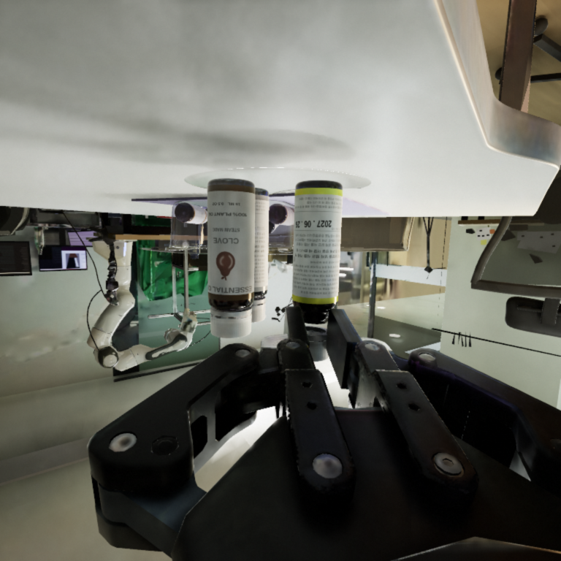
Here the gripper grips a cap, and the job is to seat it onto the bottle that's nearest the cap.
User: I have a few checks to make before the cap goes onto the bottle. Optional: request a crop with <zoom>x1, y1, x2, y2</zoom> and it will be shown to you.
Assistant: <zoom>250, 290, 350, 390</zoom>
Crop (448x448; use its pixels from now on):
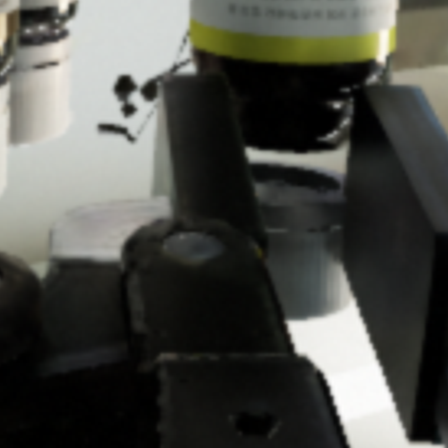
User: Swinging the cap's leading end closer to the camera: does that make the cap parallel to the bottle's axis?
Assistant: Yes
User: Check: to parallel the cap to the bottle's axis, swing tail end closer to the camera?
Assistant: No
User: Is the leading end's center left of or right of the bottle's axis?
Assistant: Left
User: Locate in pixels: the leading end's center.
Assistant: (271, 179)
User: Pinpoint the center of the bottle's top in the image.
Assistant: (287, 135)
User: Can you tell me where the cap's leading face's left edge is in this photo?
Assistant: (180, 172)
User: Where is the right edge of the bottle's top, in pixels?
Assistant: (357, 138)
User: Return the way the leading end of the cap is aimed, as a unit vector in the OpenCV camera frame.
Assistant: [0.05, -0.99, -0.09]
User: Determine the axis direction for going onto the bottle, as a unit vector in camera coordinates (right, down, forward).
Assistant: [0.02, -0.99, -0.14]
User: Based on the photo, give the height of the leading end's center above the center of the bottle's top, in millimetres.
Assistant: 5 mm
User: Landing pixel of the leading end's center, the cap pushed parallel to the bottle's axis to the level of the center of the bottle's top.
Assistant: (272, 135)
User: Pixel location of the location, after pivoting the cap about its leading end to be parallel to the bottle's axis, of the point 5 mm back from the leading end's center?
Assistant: (269, 220)
